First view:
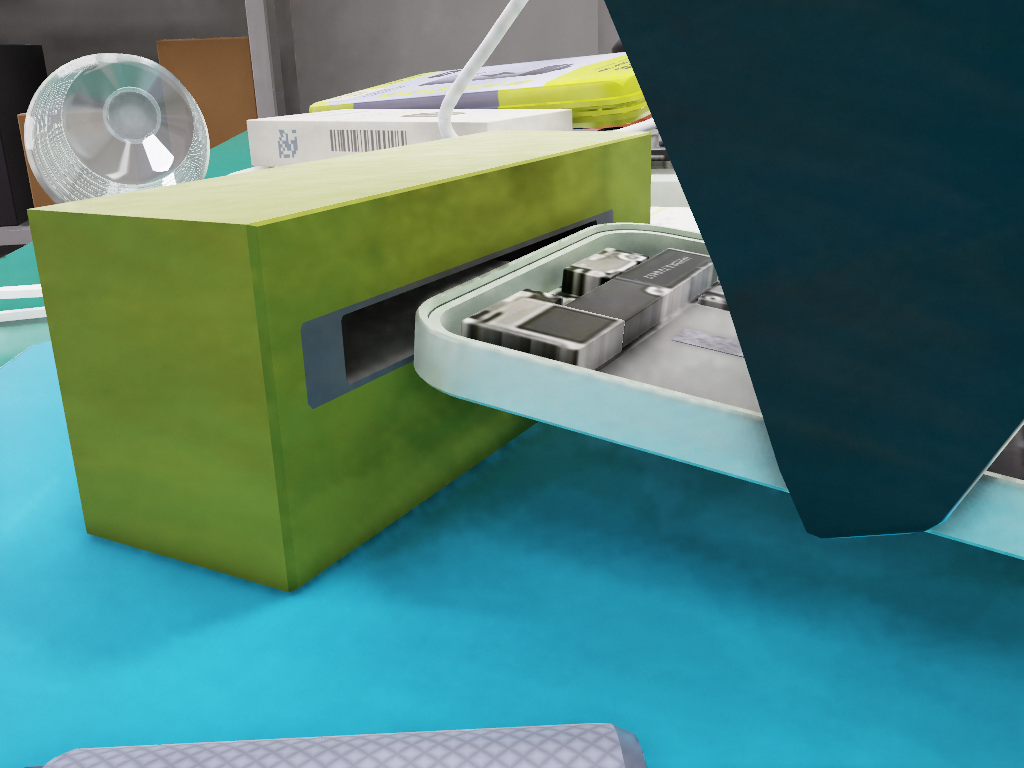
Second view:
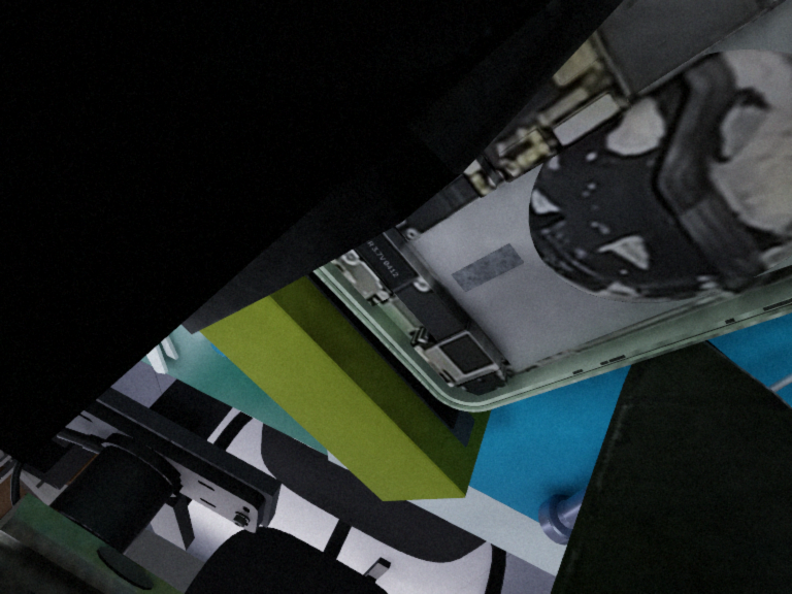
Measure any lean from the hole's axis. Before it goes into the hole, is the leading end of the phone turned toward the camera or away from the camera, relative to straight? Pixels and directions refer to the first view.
toward
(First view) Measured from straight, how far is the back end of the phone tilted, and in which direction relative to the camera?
2°, away from the camera
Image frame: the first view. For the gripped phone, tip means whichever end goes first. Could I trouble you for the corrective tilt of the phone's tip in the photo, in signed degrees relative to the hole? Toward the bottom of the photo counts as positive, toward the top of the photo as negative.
+7°
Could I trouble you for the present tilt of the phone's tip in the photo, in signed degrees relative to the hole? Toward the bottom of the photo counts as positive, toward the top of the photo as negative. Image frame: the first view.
-7°
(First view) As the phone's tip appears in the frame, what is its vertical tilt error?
Tip tilted up
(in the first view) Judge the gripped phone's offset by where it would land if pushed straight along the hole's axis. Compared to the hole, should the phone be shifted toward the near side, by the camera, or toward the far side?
Toward the near side, 2.0 mm.
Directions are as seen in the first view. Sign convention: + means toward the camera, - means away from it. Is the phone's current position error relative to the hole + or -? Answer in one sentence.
The error is -.
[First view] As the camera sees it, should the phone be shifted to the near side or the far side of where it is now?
the near side
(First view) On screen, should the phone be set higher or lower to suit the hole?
lower
